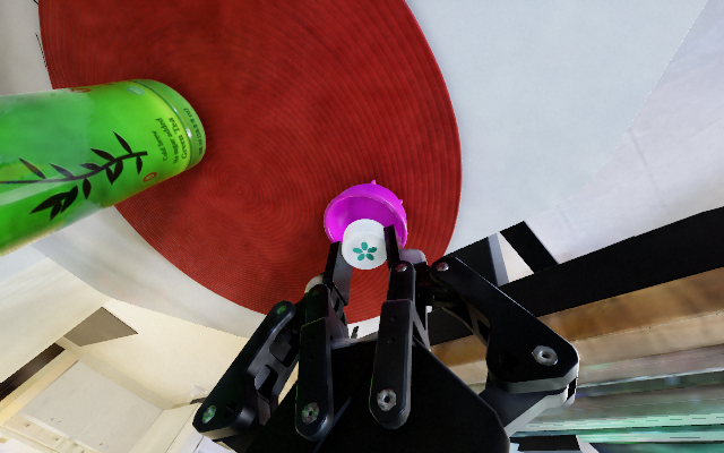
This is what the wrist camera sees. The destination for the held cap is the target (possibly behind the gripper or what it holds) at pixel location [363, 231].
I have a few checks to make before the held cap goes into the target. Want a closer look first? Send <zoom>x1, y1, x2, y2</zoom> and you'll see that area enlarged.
<zoom>290, 180, 430, 320</zoom>
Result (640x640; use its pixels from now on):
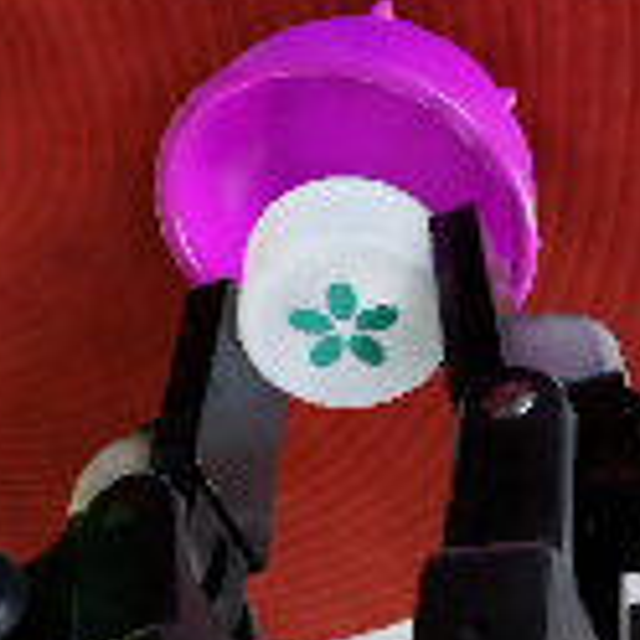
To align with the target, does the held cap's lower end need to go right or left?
Left
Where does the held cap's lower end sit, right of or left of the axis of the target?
Right
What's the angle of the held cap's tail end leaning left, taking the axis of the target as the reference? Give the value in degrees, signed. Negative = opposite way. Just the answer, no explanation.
-12
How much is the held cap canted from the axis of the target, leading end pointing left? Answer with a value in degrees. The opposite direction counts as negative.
12
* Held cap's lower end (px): (347, 261)
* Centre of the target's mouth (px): (337, 232)
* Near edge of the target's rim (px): (398, 91)
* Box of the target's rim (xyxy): [170, 75, 513, 367]
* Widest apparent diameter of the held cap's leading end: 202 px
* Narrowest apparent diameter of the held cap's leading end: 165 px
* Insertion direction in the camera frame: [0.26, -0.55, 0.79]
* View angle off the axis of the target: 39 degrees
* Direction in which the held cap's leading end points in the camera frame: [0.03, -0.53, 0.84]
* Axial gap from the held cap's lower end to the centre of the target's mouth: 6 mm
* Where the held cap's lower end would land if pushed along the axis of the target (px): (356, 239)
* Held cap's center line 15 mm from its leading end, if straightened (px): (319, 325)
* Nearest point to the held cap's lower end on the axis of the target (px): (327, 254)
